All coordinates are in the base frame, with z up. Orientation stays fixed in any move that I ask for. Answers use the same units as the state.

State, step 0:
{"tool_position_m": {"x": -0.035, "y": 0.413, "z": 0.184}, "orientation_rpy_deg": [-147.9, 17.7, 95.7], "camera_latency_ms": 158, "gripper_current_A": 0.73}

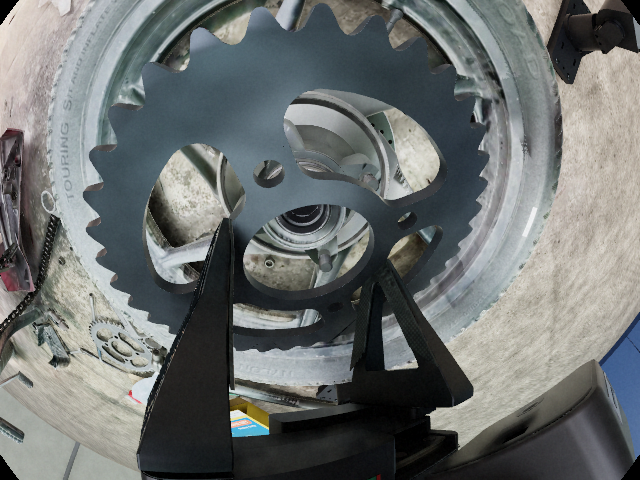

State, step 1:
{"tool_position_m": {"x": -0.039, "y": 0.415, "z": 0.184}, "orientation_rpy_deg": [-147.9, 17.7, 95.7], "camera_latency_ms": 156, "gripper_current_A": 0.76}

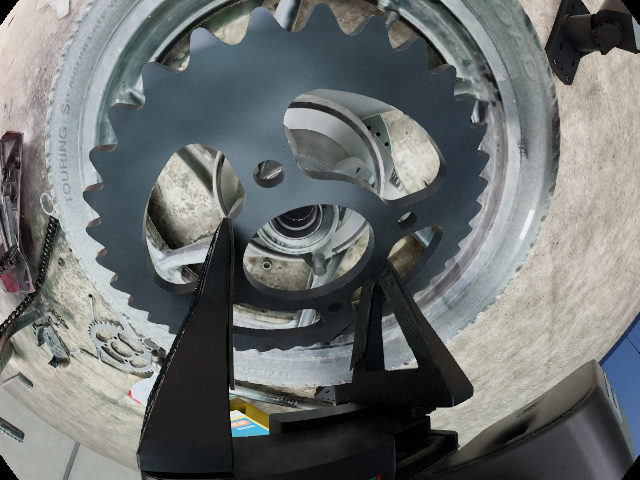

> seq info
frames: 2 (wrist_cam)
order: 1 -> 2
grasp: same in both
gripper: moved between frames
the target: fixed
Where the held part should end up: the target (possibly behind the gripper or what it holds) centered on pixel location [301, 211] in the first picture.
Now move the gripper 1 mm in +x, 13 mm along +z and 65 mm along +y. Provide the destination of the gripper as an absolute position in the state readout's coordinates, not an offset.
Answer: {"x": -0.038, "y": 0.480, "z": 0.197}

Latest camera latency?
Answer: 156 ms
